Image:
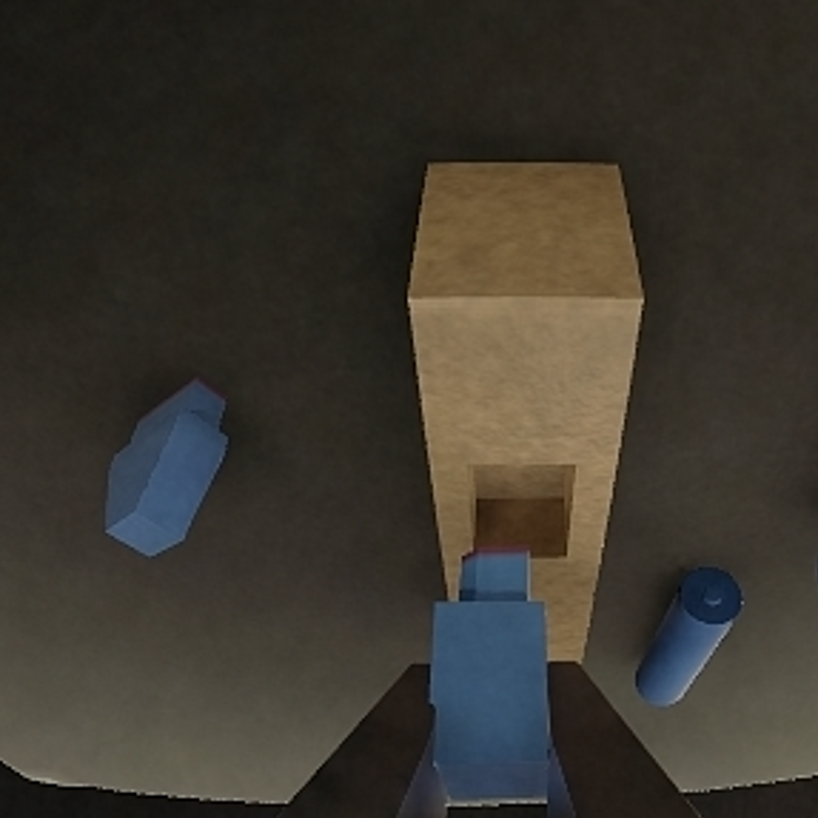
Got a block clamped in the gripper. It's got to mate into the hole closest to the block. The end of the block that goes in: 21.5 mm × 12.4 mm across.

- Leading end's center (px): (497, 577)
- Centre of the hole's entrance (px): (520, 515)
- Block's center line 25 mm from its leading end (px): (495, 768)
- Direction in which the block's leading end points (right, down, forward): [-0.01, -0.81, 0.58]
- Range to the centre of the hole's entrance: 10.9 cm
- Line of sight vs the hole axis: 56 degrees
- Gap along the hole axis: 10 mm
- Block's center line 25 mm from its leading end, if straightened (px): (497, 765)
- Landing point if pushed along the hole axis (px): (498, 512)
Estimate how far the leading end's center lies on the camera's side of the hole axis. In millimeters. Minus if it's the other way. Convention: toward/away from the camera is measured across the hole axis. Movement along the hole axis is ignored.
+1
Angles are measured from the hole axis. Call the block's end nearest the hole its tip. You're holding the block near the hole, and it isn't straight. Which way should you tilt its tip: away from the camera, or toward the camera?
away
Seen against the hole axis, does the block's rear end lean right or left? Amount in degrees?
0 degrees
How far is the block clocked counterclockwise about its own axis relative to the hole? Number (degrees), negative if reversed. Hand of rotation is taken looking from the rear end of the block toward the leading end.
+3
